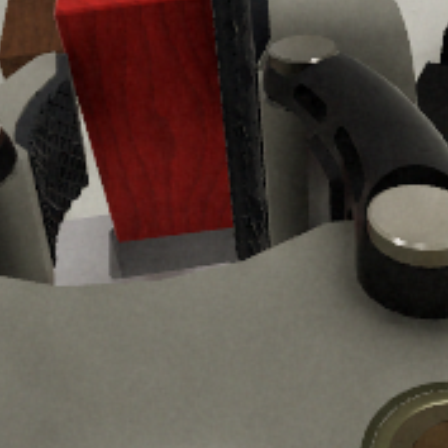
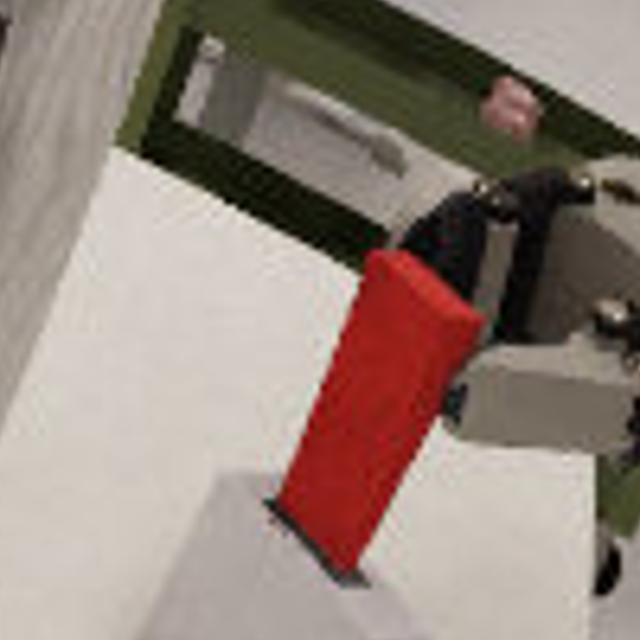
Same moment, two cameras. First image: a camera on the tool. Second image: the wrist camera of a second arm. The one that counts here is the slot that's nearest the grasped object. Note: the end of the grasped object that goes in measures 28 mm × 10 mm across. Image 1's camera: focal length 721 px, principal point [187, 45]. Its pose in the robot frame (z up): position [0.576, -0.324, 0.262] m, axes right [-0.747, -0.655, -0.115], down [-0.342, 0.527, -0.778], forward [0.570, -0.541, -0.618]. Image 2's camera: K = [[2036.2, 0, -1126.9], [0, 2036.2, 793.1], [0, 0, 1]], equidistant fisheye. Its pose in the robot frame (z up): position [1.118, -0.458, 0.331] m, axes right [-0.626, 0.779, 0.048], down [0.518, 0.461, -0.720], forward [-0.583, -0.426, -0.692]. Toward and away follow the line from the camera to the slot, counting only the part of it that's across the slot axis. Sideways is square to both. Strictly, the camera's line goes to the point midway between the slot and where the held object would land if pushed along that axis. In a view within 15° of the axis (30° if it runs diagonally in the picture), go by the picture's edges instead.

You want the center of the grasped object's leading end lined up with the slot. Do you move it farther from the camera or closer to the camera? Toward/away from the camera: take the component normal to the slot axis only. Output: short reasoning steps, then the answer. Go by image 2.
Image 2: lower end at [314, 535], slot at [318, 542]
Image 1: lower end at [177, 228], slot at [178, 243]
Let g be the gap along the axis, d the offset away from image 2's camera, and s the offset to the right in image 2
s ≈ -1.8 mm
In image 2 it looks 1.0 mm out along the axis: 0.91 g + 0.41 d = 1.0
In image 1 it looks 3.4 mm out along the axis: 0.6 g - 0.69 d - 0.4 s = 3.4
Solving: g = 2.0 mm, d = -2.1 mm
Answer: farther
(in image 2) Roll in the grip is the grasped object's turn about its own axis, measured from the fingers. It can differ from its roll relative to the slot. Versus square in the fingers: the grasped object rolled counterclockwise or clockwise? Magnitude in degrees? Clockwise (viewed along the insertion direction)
clockwise, 1°
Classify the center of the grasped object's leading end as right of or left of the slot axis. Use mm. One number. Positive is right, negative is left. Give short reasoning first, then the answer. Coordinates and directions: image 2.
Lower end at [314, 535], slot at [318, 542]
Gap along the axis ≈ 2.0 mm
Pushed straight in, it lands at [310, 542]
Its miss has a component of 7.3 px left
Scale that way ≈ 4.16 px/mm
Offset = 7.3 / 4.16 = 1.8 mm
Answer: -1.8
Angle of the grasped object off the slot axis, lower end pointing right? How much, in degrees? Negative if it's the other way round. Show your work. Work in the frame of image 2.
Lower end at [314, 535]
50 mm back along its center line: [398, 353]
If it were straight, that would be at [403, 354]
The difference has a component of 5.5 px left
At about 4.4 px/mm, that's 5.5 / 4.4 = 1.2 mm
Its top leans asin(1.2 / 50) = 1° that way, so its lower end points right
Answer: +1
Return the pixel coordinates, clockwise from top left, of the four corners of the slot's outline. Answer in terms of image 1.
[109, 228], [242, 208], [252, 258], [109, 280]
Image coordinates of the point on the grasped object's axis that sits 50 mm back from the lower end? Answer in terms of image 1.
[147, 60]
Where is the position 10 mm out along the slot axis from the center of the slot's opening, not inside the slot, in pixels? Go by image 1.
[172, 215]
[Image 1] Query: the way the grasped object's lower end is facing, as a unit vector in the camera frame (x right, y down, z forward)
[0.11, 0.80, 0.60]
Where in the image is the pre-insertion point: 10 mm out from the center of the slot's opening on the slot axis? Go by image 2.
[336, 508]
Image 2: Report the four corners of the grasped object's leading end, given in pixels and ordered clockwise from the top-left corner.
[273, 498], [288, 498], [355, 573], [340, 573]
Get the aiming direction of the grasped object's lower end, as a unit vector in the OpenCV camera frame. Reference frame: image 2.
[-0.02, 0.73, 0.69]
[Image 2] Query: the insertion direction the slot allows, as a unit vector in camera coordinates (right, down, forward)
[-0.05, 0.72, 0.69]
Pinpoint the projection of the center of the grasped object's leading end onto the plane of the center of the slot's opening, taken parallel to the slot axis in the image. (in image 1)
[178, 233]
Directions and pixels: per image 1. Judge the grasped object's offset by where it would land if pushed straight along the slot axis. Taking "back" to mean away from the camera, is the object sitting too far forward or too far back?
too far back
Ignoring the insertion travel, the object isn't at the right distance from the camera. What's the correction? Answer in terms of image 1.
Bring it closer to the camera.
